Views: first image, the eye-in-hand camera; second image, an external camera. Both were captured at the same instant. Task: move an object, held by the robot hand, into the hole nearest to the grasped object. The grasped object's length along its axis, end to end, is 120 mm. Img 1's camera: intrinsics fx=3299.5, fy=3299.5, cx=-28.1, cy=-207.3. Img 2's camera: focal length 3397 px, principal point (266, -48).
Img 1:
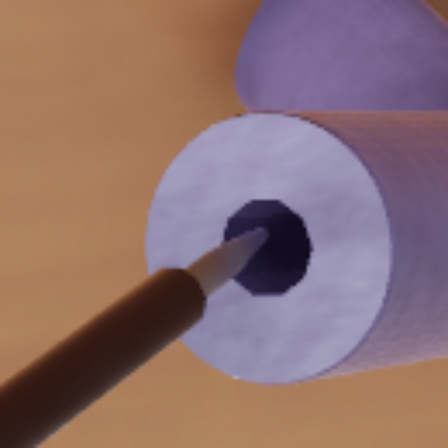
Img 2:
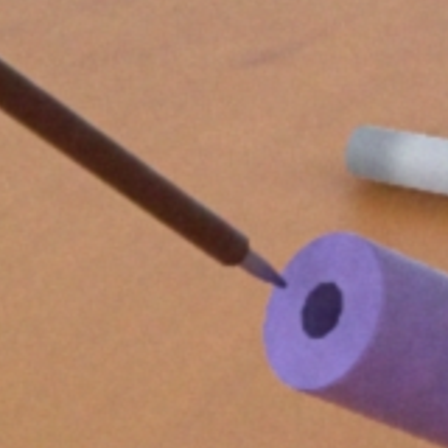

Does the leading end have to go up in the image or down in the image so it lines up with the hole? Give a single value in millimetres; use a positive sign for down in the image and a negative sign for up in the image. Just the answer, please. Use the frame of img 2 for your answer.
+0.8
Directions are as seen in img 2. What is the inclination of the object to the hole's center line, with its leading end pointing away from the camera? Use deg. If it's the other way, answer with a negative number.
+16
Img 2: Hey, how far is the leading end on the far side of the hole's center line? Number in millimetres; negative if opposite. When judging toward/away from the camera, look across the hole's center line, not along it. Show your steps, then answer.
Img 2: leading end at (286, 287), hole at (321, 310)
Img 1: leading end at (266, 231), hole at (266, 247)
Let g be the gap along the axis, d the offset away from img 2's camera, and s the offset downward in img 2
s ≈ -0.8 mm
In img 2 it looks 4.3 mm out along the axis: 0.75 g + 0.66 d = 4.3
In img 1 it looks -0.1 mm out along the axis: 0.41 g - 0.58 d + 0.7 s = -0.1
Solving: g = 4.0 mm, d = 2.0 mm
=> +2.0
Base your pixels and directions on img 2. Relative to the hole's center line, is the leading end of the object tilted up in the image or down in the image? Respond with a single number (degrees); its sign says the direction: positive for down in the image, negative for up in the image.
+7
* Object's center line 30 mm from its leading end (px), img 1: (23, 412)
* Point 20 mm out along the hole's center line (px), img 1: (126, 259)
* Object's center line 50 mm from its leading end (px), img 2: (39, 112)
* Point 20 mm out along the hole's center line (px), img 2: (182, 252)
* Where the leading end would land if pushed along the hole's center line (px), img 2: (313, 298)
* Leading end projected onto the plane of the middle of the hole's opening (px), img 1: (291, 229)
